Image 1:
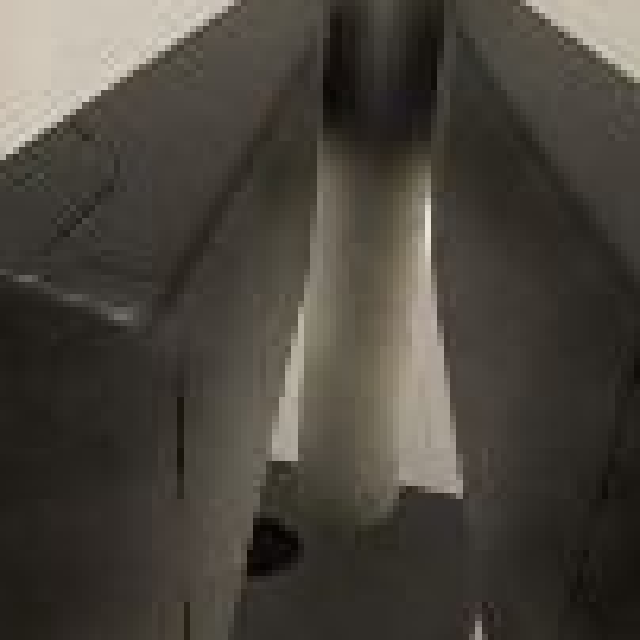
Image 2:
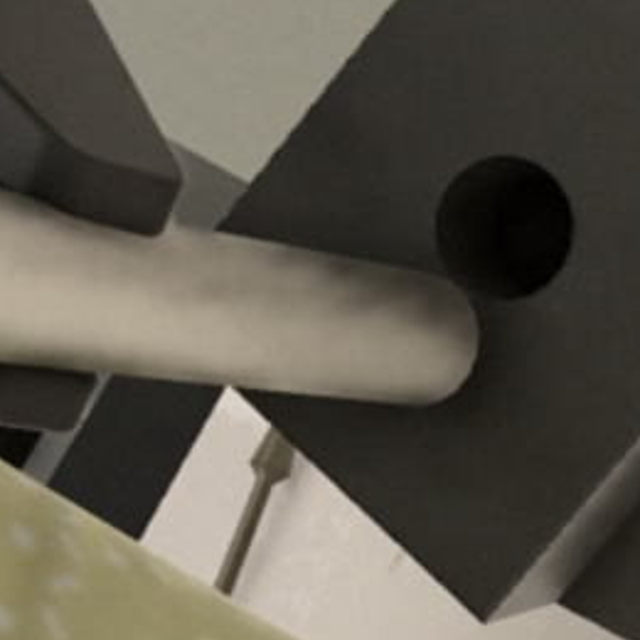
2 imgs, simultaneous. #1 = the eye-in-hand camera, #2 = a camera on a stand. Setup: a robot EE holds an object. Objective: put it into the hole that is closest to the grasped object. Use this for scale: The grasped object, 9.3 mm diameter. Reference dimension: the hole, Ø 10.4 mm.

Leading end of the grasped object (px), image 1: (344, 502)
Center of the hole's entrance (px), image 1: (247, 544)
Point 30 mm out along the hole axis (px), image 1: (258, 245)
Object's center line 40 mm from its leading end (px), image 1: (376, 97)
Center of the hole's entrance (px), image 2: (503, 228)
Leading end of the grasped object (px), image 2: (426, 340)
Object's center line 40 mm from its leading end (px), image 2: (97, 290)
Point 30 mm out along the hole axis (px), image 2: (352, 210)
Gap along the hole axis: 5.4 mm
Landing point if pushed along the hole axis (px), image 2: (451, 340)
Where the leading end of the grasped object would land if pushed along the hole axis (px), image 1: (341, 551)

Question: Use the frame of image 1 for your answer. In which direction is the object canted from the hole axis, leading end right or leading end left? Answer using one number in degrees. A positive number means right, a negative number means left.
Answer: 0.1

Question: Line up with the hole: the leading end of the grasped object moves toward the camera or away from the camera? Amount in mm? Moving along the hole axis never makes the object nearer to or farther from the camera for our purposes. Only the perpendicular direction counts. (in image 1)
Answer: Away, 0.2 mm

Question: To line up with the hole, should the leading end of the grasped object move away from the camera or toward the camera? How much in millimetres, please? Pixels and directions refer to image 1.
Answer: Away, 0.2 mm

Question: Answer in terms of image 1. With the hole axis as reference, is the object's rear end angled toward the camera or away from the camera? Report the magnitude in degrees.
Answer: Toward, 9.6°

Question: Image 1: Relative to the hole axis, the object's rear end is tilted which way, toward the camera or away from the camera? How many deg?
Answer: Toward, 9.6°
